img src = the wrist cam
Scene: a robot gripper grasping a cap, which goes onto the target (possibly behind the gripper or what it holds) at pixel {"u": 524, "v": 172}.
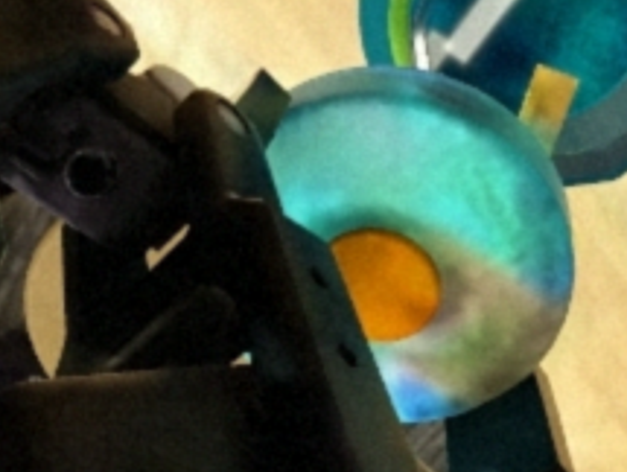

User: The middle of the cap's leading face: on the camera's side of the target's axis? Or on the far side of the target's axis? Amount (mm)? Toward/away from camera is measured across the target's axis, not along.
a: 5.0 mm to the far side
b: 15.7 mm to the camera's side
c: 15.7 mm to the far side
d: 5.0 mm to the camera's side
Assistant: a

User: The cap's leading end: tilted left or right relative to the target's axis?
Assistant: Right

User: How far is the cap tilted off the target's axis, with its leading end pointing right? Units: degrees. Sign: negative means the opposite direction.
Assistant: 4.0

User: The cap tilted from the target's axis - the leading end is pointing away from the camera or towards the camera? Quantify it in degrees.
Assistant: 3.8° towards

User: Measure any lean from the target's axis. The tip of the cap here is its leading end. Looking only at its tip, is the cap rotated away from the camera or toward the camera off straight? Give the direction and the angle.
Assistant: Toward the camera, 3.8°

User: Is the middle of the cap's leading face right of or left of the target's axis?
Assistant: Left

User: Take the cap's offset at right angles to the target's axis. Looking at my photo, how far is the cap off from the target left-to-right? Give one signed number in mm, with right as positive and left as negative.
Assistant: -27.4 mm
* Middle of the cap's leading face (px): [390, 235]
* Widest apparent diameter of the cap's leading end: 356 px
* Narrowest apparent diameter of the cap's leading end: 308 px
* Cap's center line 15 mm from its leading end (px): [380, 276]
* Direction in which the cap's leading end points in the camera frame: [0.18, -0.51, 0.84]
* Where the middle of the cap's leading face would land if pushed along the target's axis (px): [395, 201]
